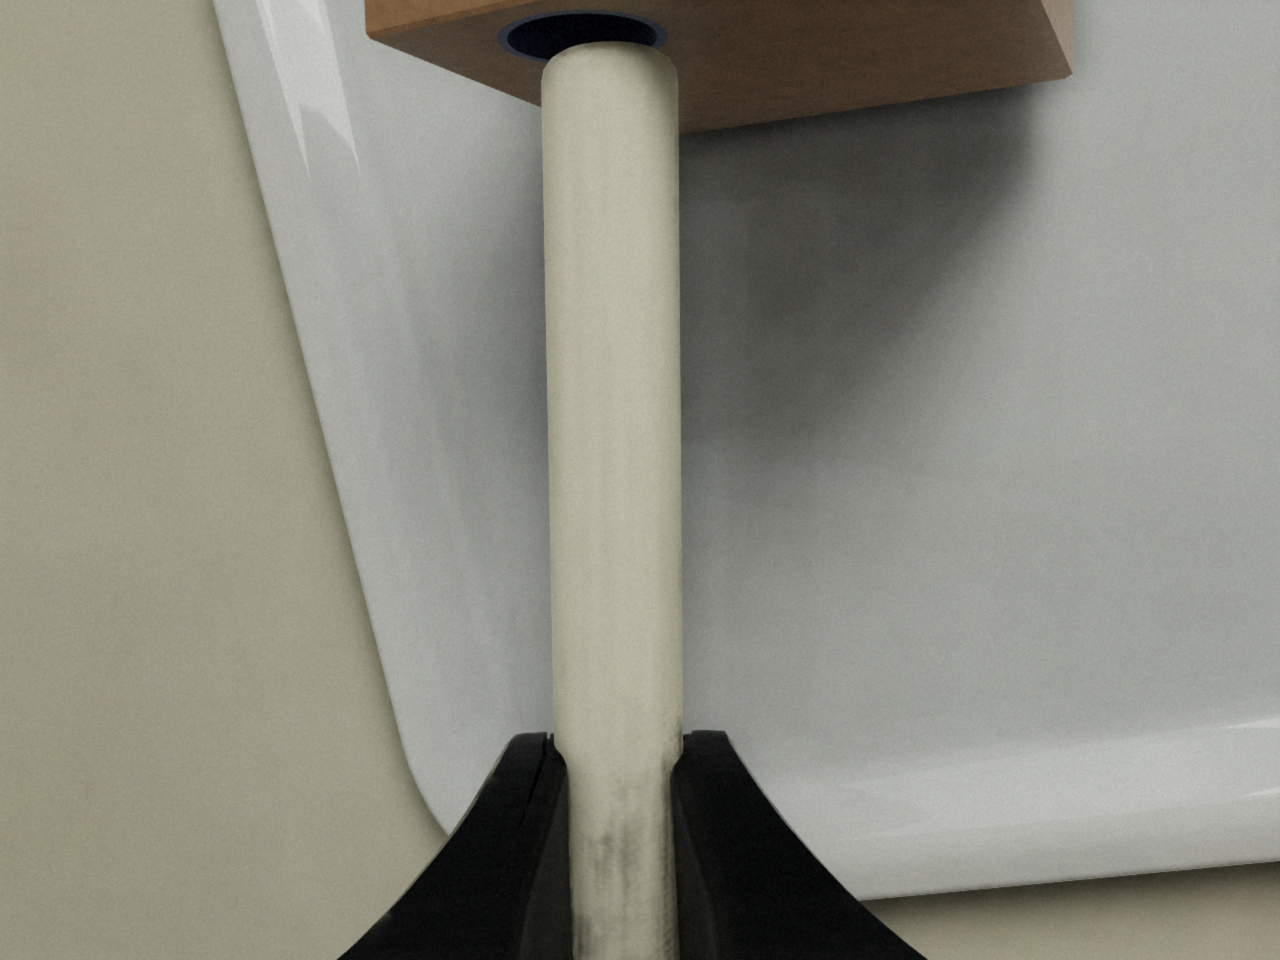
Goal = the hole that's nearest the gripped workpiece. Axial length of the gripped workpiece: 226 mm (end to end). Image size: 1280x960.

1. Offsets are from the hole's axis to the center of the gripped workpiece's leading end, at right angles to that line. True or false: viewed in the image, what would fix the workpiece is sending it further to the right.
False
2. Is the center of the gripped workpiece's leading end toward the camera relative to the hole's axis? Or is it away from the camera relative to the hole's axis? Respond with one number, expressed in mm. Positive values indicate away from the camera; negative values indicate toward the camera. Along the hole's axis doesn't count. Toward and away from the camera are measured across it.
-3.5
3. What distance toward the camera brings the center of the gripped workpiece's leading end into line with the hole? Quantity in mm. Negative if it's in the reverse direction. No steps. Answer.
-3.5
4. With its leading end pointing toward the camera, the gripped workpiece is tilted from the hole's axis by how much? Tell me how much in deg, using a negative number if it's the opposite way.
0
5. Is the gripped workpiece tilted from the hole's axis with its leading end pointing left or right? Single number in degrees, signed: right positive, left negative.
0
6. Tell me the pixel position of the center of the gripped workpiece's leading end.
[609, 55]
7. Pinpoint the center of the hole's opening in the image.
[582, 39]
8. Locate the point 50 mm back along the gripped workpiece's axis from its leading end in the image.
[616, 530]
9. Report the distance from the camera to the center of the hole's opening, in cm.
12.2 cm
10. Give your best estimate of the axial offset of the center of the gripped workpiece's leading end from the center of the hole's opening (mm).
2.7 mm
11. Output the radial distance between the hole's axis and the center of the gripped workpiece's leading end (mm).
4.4 mm
